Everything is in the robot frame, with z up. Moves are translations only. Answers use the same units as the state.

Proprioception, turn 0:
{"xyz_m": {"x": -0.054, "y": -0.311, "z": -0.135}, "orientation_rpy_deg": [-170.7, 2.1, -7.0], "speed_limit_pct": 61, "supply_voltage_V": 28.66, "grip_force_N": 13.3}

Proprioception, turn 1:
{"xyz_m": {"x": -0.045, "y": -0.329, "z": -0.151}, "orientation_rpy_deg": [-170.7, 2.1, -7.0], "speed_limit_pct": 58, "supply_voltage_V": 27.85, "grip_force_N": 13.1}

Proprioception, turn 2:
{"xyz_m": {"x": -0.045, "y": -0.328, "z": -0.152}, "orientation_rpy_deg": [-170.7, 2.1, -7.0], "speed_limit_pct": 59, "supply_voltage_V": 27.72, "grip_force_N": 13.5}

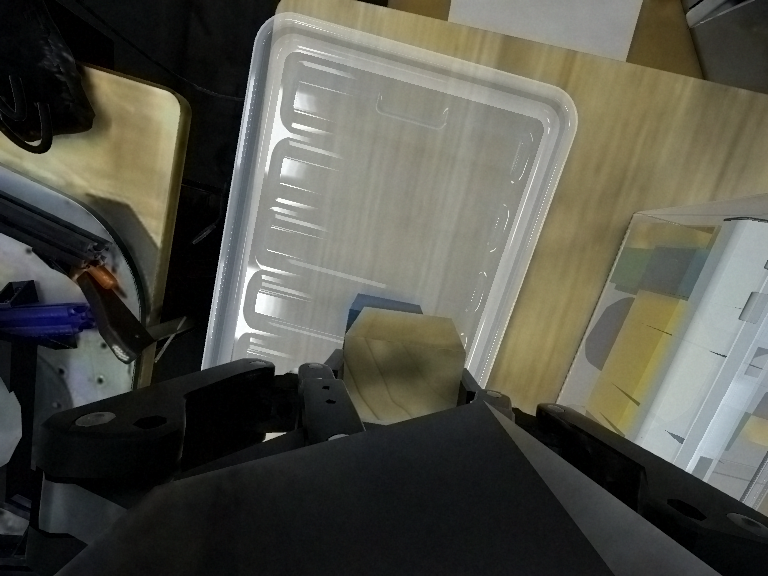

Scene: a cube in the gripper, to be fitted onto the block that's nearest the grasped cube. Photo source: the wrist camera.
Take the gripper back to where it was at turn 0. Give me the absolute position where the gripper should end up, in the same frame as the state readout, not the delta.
{"x": -0.054, "y": -0.311, "z": -0.135}
